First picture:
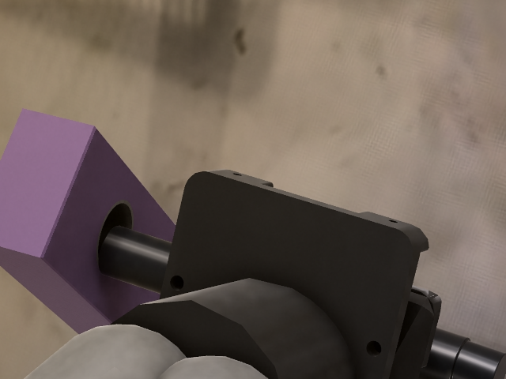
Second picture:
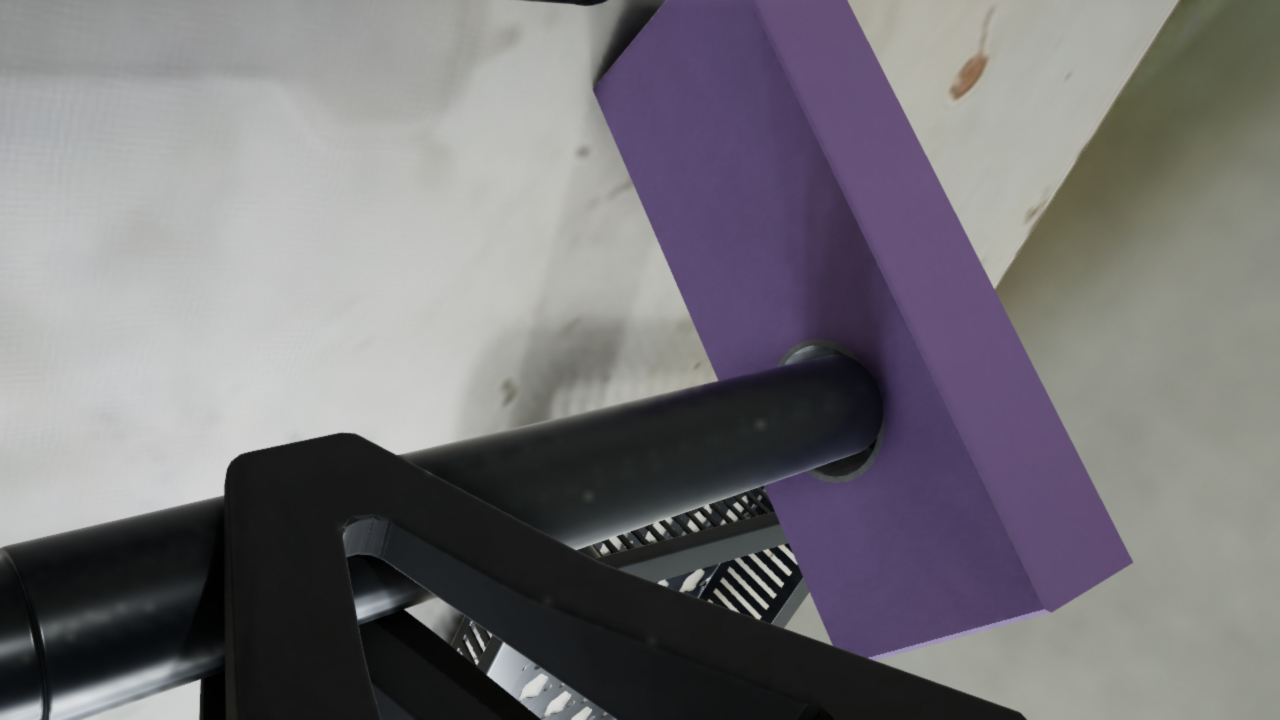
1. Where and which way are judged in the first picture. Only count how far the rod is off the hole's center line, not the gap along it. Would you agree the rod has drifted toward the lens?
Yes
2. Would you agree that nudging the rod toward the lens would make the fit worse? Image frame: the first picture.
Yes
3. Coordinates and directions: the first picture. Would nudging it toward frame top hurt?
No
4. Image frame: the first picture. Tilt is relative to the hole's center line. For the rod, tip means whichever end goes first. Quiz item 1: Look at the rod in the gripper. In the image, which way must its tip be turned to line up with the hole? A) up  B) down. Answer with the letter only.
B
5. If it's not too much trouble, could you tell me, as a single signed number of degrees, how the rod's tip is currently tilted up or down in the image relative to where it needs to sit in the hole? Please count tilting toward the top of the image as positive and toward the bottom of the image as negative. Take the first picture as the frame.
+3°
